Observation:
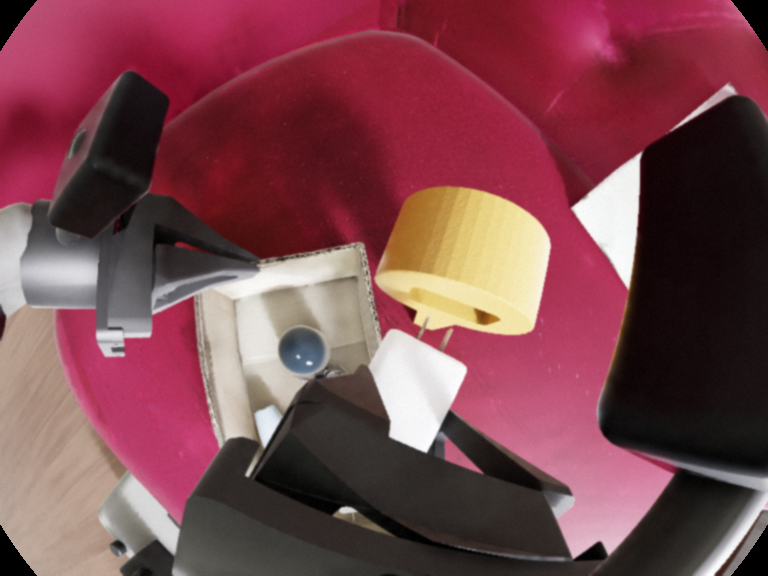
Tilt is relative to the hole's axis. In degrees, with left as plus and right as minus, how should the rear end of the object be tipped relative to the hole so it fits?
-7°
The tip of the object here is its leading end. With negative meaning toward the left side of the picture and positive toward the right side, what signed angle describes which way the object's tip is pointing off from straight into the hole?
+7°
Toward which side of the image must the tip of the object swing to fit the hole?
Left
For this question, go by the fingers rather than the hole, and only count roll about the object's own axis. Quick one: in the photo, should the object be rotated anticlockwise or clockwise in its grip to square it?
It should be rotated clockwise in its grip.
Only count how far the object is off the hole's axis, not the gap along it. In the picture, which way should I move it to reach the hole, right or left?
right
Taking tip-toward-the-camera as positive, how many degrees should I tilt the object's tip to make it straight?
9 degrees
